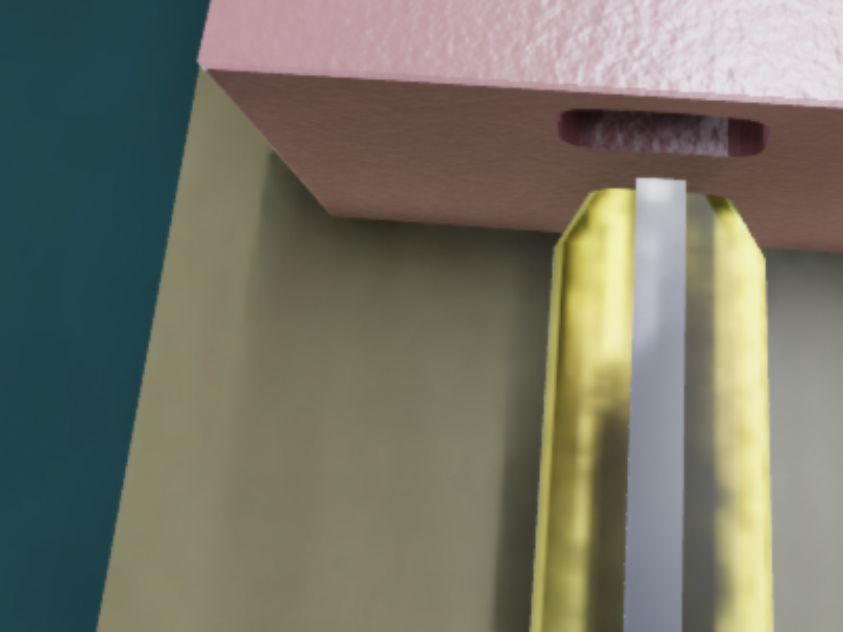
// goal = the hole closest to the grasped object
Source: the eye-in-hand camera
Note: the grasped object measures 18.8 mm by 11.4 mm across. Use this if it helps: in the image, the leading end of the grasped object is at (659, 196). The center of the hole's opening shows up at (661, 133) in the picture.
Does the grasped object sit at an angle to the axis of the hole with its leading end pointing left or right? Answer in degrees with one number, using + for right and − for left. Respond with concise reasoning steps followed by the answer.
Leading end at (659, 196)
30 mm back along its center line: (651, 568)
If it were straight, that would be at (646, 568)
The difference has a component of 5.0 px right
At about 12.39 px/mm, that's 5.0 / 12.39 = 0.4 mm
Its rear end leans asin(0.4 / 30) = 1° that way, so its leading end points left
Final answer: -1
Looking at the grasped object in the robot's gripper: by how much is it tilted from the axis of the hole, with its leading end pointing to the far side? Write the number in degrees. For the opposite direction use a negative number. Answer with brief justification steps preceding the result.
If it were straight, the grasped object would be seen about 76° from end-on
It's seen about 75° from end-on
Its rear end leans 76 - 75 = 1° to the near side, so its leading end points to the far side
Final answer: +1
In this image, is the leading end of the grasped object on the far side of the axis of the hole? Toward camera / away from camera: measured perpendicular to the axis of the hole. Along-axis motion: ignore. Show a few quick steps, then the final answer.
Leading end at (659, 196), hole at (661, 133)
Gap along the axis ≈ 9.0 mm
Pushed straight in, it lands at (662, 102)
Its miss has a component of 30.4 px to the near side
Scale that way ≈ 2.98 px/mm
Offset = 30.4 / 2.98 = 10.2 mm
Final answer: no
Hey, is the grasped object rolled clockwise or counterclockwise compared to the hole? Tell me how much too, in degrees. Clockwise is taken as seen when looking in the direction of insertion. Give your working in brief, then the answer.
Across its leading end, its midline runs from (585, 192) to (733, 200)
Matched to the hole, that would run from (585, 192) to (733, 200)
So it's rolled about 0°
Final answer: 0°
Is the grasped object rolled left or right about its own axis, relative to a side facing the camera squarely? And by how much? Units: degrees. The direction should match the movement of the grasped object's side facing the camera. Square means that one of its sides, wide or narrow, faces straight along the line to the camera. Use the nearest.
right, 2°
